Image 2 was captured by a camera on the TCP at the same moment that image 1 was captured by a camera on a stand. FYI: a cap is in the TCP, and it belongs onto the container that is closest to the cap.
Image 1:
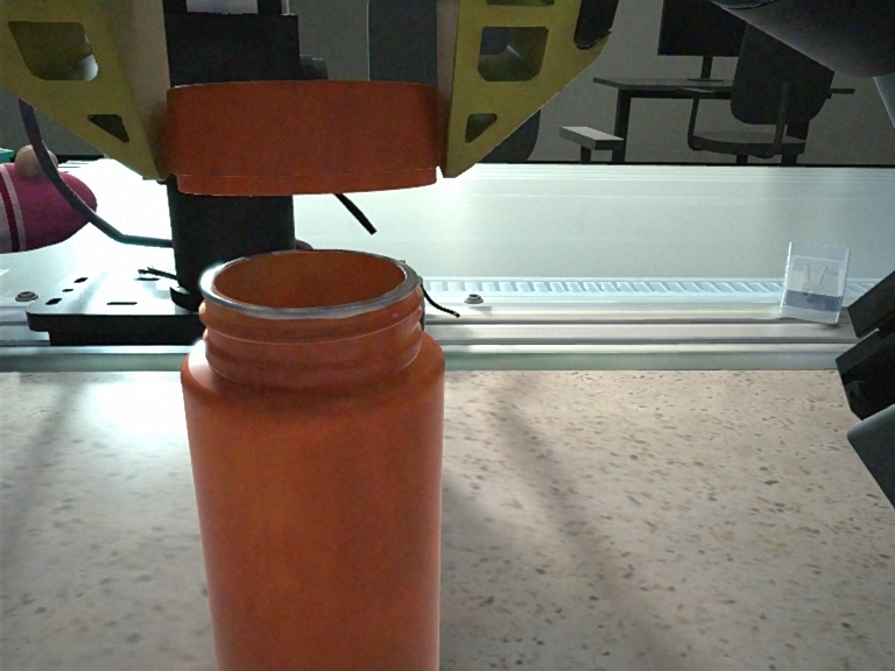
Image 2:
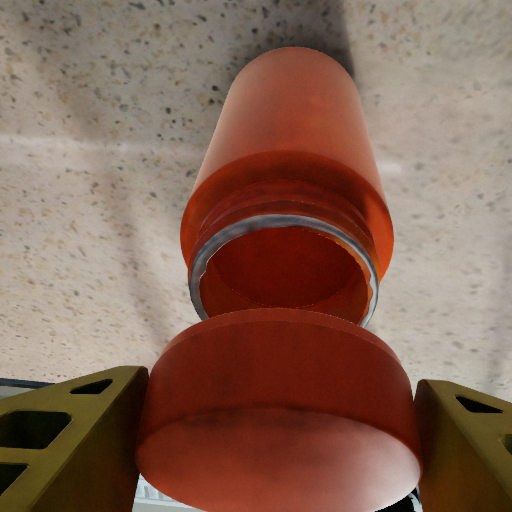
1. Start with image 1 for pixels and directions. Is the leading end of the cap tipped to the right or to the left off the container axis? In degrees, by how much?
right, 1°

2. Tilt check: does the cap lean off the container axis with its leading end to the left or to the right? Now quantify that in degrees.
right, 1°

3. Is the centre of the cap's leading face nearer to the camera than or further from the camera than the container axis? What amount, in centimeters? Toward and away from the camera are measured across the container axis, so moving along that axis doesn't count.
further, 1.00 cm

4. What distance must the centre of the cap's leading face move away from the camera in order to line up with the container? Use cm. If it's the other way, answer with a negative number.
-1.00

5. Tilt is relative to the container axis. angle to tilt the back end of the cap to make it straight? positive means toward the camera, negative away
+7°

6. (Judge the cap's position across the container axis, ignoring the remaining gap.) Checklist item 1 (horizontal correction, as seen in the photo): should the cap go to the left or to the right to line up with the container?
Left

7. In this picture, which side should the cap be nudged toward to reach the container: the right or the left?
It should be nudged toward the left.

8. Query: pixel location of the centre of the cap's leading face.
(311, 185)

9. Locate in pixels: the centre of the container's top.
(311, 275)

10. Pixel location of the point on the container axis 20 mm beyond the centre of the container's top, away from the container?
(306, 171)

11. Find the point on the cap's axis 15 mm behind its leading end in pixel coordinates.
(306, 106)

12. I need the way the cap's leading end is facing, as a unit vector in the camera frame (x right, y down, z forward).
[0.02, 0.97, 0.26]

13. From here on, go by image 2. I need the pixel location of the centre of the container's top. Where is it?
(282, 297)

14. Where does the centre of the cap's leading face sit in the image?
(278, 385)

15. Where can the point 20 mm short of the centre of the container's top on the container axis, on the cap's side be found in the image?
(278, 371)

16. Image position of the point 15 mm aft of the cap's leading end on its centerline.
(276, 459)

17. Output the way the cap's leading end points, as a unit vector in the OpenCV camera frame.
[0.05, -0.70, 0.71]

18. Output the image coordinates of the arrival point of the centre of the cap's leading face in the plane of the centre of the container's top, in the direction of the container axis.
(281, 329)

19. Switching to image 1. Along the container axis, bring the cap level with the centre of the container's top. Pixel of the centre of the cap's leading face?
(314, 261)
